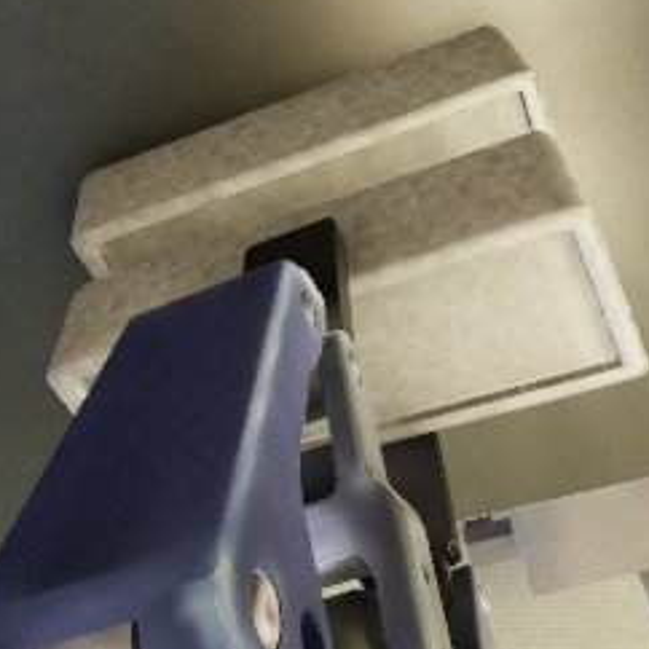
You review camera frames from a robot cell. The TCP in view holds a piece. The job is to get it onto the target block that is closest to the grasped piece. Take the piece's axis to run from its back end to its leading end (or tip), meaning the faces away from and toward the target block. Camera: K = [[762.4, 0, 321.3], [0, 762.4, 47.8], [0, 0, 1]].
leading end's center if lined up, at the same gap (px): [334, 255]
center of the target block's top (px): [329, 227]
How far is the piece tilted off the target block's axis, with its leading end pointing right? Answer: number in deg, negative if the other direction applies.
8
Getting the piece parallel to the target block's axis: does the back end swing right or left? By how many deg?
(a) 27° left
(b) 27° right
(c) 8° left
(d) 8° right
d
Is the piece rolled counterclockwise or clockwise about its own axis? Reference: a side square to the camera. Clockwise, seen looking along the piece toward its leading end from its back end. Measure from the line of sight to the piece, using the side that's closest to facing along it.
counterclockwise
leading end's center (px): [334, 279]
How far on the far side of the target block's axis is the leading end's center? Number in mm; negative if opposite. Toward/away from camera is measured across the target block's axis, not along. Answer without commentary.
7.4
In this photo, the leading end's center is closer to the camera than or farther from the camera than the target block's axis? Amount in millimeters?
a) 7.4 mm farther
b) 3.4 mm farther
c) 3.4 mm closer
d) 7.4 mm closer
a
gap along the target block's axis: 11.2 mm
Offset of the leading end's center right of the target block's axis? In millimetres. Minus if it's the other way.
-1.0
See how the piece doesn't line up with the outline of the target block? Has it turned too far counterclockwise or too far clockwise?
counterclockwise
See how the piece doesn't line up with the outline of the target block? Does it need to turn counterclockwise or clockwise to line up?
clockwise
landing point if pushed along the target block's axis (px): [329, 250]
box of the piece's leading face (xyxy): [79, 124, 601, 402]
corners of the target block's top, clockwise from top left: [64, 239], [537, 65], [578, 215], [148, 368]
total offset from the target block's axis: 7.5 mm
